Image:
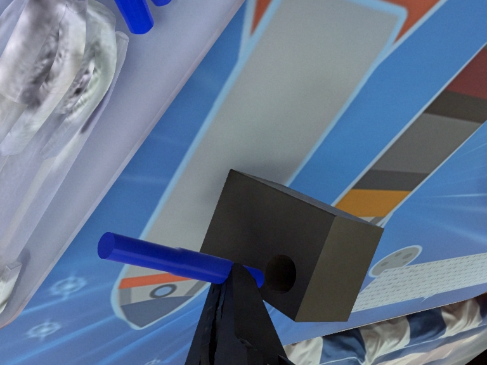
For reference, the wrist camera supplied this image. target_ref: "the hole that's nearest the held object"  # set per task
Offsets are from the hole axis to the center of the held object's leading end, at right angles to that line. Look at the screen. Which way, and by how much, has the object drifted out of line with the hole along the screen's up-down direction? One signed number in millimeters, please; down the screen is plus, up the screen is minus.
+2 mm
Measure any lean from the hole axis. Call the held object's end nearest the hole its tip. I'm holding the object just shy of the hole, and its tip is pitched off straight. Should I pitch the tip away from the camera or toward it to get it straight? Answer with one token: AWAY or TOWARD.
TOWARD
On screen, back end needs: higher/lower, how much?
Lower, 5°
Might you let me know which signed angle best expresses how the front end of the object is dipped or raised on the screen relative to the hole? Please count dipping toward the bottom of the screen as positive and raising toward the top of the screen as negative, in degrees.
+5°
